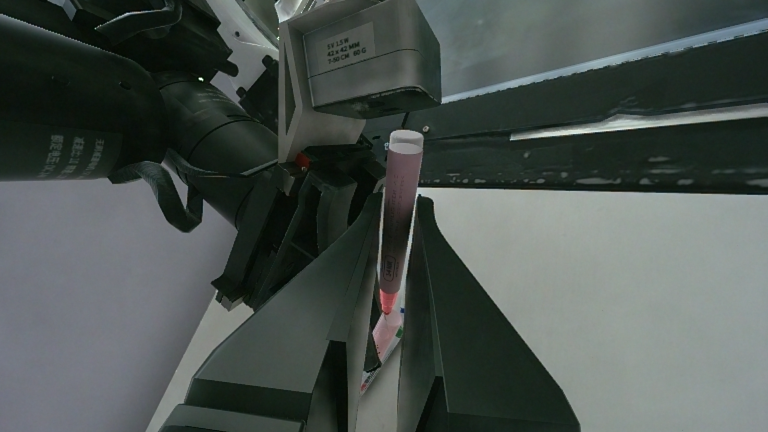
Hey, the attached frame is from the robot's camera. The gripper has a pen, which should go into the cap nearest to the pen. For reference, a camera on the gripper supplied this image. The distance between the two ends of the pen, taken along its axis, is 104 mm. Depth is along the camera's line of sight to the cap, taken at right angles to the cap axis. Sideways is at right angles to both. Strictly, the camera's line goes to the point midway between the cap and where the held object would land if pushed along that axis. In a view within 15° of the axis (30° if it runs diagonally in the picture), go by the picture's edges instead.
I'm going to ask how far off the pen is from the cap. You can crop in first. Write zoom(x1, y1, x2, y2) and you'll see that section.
zoom(330, 270, 430, 370)
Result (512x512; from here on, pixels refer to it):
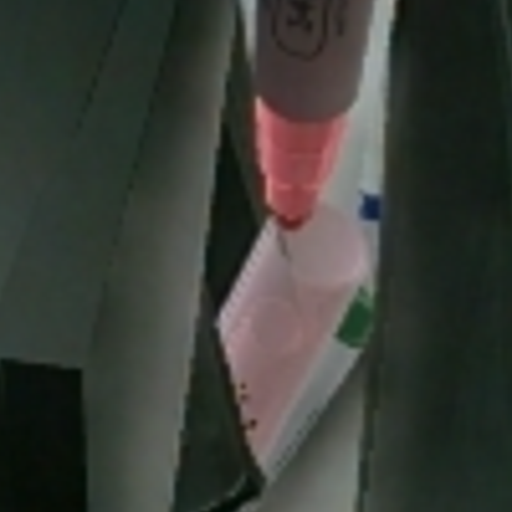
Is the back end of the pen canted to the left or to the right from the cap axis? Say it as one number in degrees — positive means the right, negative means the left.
-11.0
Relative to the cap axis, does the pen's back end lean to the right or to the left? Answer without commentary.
left
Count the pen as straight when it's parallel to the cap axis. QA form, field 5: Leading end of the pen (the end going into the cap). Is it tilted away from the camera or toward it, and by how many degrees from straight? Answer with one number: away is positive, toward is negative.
14.3°
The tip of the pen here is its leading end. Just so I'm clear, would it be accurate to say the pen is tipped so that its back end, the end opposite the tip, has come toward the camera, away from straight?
Yes
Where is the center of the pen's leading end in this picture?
[288, 226]
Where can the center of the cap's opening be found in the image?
[320, 241]
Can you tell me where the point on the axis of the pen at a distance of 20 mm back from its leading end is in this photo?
[300, 119]
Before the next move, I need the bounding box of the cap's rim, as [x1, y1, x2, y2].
[276, 202, 363, 283]
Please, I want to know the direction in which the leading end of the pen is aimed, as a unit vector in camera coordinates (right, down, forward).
[-0.06, 0.81, 0.58]
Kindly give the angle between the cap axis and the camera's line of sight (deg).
44.1
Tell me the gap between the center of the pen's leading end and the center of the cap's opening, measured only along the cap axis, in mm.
0.8
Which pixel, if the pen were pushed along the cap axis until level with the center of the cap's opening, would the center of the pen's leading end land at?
[285, 231]
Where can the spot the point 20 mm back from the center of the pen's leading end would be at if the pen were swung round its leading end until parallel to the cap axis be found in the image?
[350, 105]
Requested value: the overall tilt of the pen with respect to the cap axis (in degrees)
18.0
